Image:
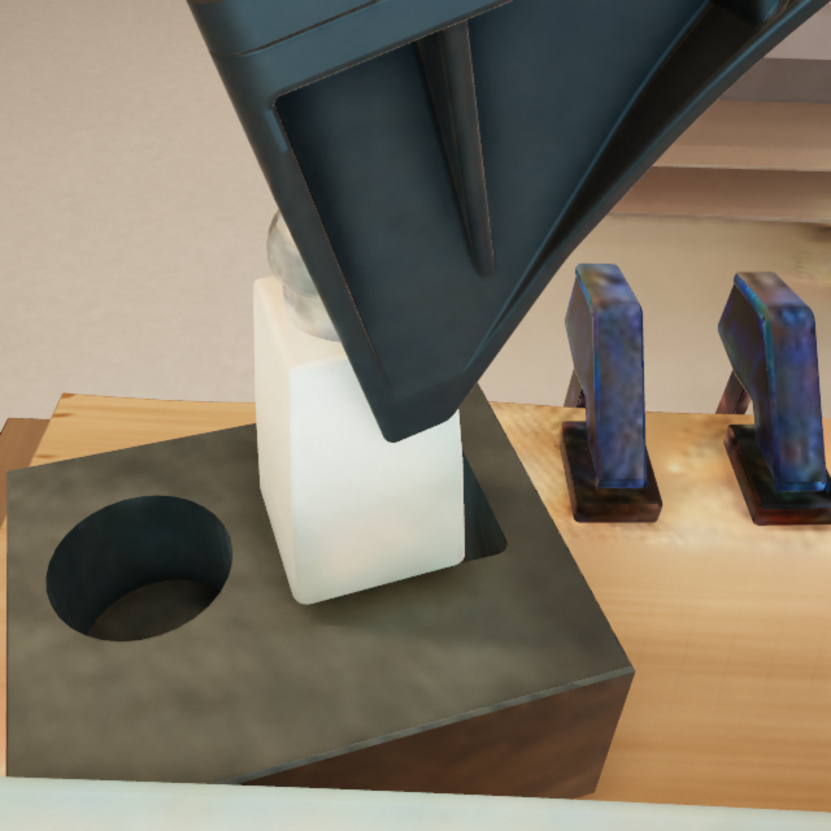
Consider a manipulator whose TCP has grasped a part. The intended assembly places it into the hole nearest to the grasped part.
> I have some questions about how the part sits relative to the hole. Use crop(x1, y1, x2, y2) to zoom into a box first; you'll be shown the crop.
crop(110, 250, 590, 730)
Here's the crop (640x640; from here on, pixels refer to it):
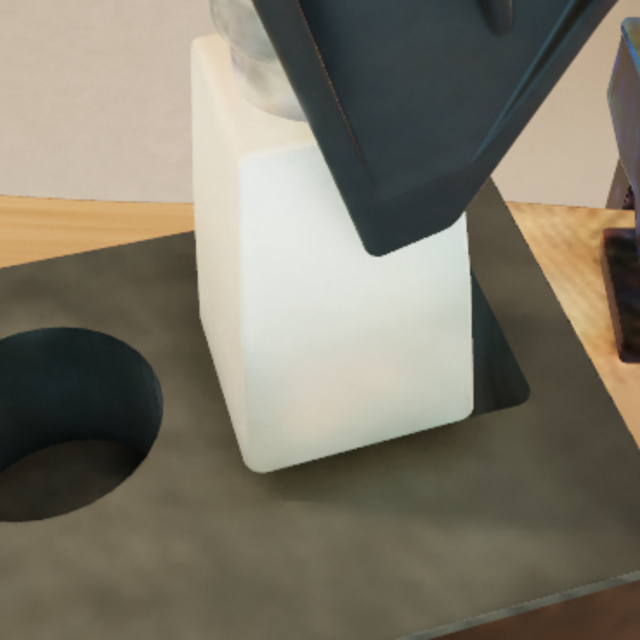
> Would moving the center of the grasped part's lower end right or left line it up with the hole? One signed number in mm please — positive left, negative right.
-9.0
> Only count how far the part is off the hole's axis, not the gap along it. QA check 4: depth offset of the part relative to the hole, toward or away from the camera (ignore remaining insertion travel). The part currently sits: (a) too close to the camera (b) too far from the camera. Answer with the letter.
a
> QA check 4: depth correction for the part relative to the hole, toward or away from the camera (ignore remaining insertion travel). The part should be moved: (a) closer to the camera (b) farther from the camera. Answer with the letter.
b
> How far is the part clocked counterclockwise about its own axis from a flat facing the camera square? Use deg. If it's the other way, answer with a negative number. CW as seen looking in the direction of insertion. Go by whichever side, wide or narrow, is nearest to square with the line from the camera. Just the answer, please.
14
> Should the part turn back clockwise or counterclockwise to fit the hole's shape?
clockwise
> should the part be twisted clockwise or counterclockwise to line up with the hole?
clockwise
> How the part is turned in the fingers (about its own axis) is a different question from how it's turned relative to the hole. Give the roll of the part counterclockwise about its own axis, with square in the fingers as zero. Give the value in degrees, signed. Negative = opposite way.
2
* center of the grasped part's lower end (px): (332, 362)
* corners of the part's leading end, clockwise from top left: (197, 310), (402, 263), (479, 418), (248, 480)
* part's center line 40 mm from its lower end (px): (323, 167)
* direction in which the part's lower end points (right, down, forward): [-0.01, 0.74, 0.67]
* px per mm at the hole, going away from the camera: 4.6
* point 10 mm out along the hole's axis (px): (388, 298)
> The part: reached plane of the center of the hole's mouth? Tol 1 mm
no
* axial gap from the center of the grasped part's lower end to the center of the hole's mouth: 3.3 mm
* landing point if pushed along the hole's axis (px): (332, 376)
